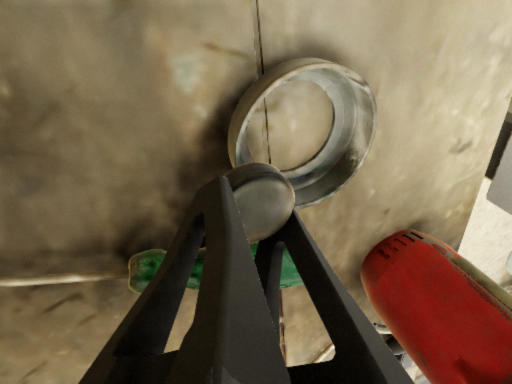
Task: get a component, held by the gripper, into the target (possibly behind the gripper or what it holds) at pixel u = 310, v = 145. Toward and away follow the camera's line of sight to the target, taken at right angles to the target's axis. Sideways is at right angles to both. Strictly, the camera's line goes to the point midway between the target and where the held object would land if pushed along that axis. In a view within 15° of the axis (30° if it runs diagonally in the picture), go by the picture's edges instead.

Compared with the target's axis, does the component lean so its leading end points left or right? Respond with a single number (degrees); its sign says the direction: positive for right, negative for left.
1
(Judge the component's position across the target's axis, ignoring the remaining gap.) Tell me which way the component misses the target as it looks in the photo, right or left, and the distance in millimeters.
Left, 31.7 millimeters
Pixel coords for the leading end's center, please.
(248, 196)
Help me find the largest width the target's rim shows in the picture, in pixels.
153 px
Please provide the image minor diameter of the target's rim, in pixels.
116 px
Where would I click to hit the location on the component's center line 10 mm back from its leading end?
(257, 210)
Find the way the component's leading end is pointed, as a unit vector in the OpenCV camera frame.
[-0.36, -0.53, 0.77]
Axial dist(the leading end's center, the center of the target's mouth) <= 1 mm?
yes
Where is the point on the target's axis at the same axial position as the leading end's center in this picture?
(311, 146)
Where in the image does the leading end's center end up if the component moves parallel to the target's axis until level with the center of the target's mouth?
(247, 195)
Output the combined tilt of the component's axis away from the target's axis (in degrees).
1°
